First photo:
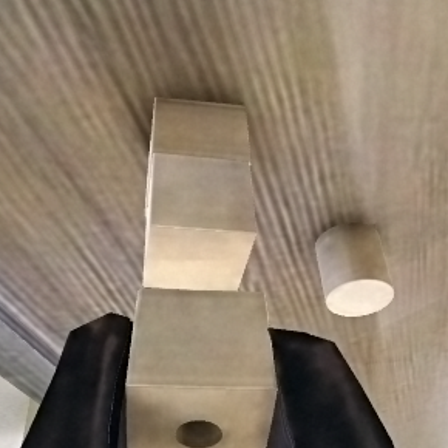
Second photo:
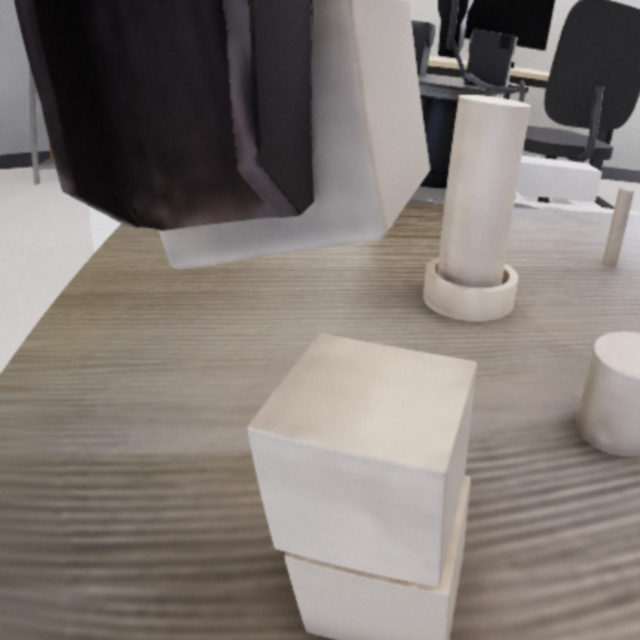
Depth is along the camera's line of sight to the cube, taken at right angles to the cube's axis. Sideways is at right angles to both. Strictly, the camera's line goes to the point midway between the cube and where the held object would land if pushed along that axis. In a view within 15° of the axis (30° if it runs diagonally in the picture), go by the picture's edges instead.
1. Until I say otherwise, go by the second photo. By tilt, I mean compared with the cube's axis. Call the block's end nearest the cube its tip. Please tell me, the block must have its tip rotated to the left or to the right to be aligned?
To the left.

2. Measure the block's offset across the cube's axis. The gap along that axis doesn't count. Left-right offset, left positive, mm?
9.5 mm

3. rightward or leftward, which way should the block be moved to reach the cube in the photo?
rightward
